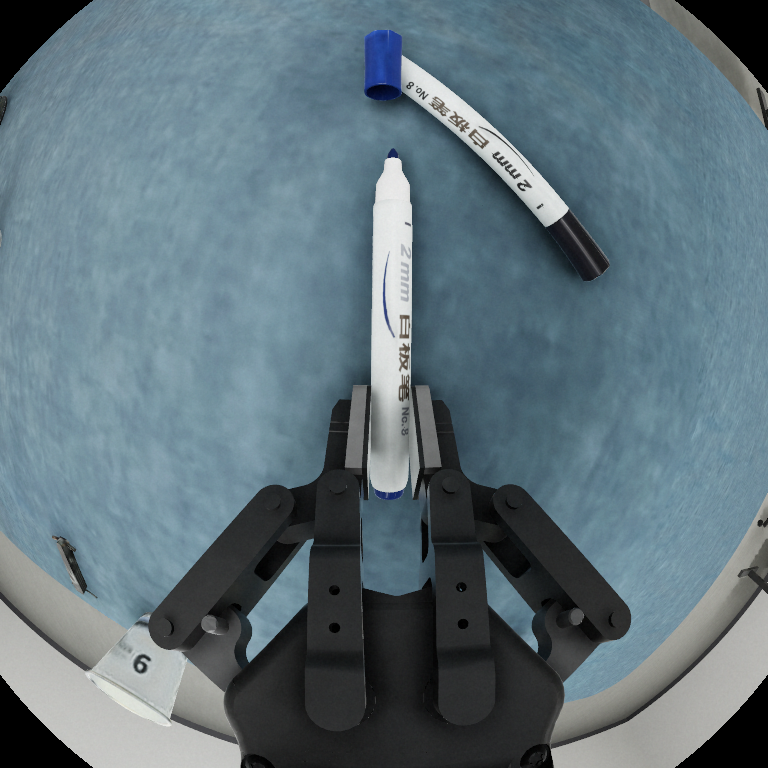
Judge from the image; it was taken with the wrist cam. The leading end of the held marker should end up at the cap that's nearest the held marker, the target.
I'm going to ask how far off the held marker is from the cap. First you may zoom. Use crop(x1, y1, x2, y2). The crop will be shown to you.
crop(290, 70, 460, 240)
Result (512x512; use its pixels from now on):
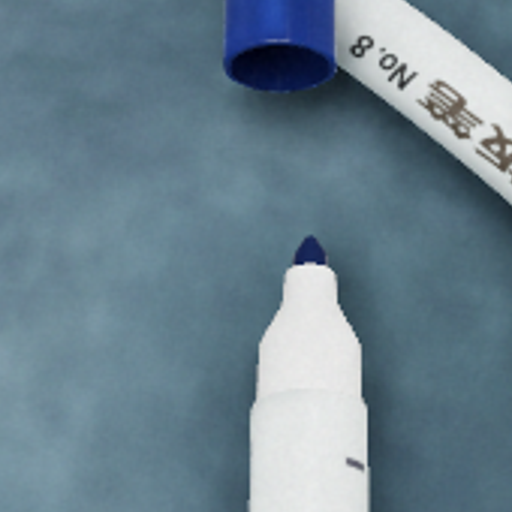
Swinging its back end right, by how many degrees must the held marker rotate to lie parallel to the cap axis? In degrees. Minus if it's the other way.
0
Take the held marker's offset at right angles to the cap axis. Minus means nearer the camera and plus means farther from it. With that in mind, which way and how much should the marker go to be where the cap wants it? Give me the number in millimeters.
-6.3 mm
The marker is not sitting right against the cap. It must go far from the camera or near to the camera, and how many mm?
Near to the camera, by 6.3 mm.
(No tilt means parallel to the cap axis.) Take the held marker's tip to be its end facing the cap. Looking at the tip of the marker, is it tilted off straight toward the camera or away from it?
Away
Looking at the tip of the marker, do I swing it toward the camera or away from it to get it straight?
Toward
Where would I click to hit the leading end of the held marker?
(310, 238)
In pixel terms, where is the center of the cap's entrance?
(280, 68)
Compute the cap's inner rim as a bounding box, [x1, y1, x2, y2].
[229, 45, 330, 90]
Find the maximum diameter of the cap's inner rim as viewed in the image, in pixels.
100
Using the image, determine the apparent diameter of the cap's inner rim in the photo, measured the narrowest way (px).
45
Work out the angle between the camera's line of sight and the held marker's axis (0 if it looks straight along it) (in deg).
59
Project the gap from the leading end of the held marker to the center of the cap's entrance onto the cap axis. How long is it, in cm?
2.44 cm
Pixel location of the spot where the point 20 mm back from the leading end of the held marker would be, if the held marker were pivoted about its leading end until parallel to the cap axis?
(309, 375)
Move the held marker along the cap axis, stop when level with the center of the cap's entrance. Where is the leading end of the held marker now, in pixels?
(310, 89)
